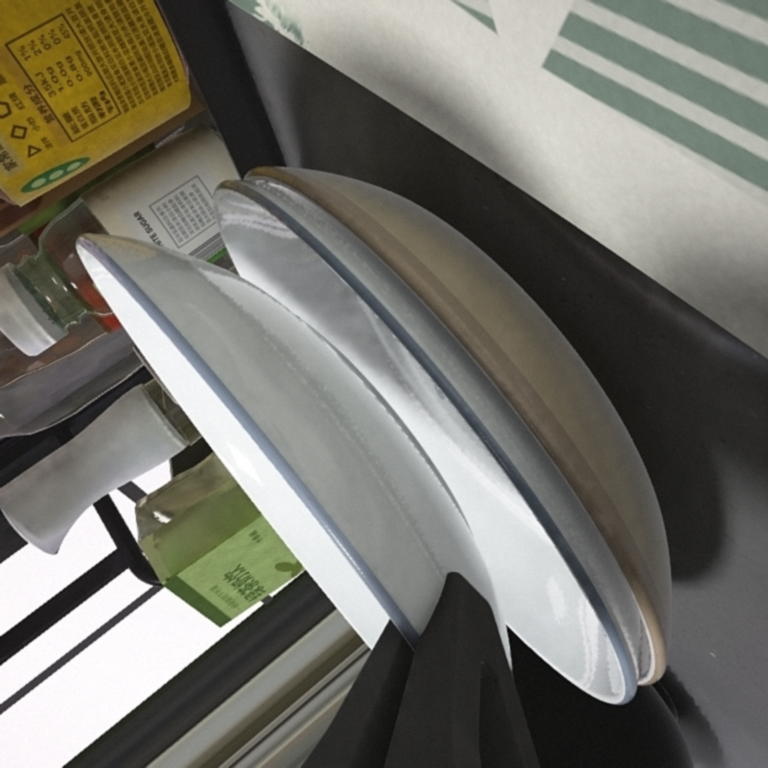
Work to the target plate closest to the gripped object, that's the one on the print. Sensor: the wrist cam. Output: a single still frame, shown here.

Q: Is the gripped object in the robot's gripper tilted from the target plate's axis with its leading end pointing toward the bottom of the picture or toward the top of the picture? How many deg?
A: Up, 1°
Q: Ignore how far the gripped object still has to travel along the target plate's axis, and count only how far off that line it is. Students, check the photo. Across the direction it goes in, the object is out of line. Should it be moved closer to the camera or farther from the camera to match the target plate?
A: Farther
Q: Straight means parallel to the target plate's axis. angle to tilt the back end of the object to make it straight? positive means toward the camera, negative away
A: -5°
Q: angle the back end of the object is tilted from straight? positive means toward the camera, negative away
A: +5°
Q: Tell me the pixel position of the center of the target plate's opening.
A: (395, 449)
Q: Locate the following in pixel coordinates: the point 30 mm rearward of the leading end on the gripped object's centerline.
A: (280, 509)
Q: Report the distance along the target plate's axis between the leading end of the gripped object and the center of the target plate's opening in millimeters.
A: 10 mm
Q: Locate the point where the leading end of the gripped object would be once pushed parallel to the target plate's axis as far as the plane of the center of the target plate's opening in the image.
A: (394, 419)
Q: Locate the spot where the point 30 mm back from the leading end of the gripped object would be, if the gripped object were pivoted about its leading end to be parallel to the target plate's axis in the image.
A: (279, 508)
